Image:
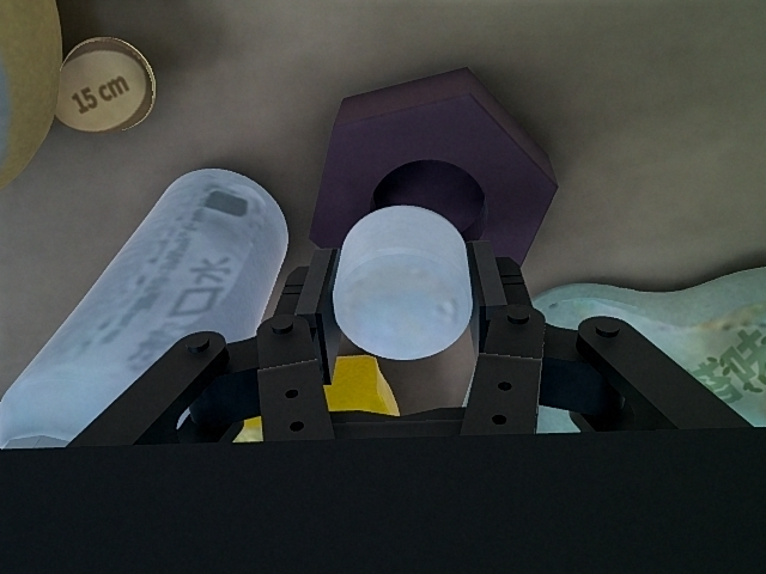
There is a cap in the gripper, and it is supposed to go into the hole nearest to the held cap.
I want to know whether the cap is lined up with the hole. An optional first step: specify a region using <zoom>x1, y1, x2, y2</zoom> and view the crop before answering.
<zoom>260, 60, 550, 350</zoom>
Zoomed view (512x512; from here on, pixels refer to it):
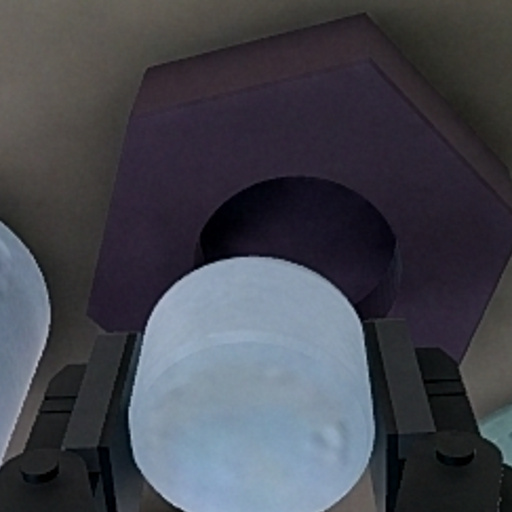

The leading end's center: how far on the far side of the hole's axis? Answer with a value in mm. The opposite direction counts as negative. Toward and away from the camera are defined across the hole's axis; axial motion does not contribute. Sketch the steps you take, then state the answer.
Leading end at (254, 351), hole at (296, 273)
Gap along the axis ≈ 24.8 mm
Pushed straight in, it lands at (260, 279)
Its miss has a component of 8.2 px further from the camera
Scale that way ≈ 4.72 px/mm
Offset = 8.2 / 4.72 = 1.7 mm
Final answer: 1.7
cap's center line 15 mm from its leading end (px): (251, 403)
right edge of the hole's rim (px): (401, 278)
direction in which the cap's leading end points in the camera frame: [0.06, -0.58, 0.81]
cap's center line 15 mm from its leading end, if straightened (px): (250, 403)
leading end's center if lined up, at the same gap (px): (293, 345)
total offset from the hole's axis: 6.7 mm
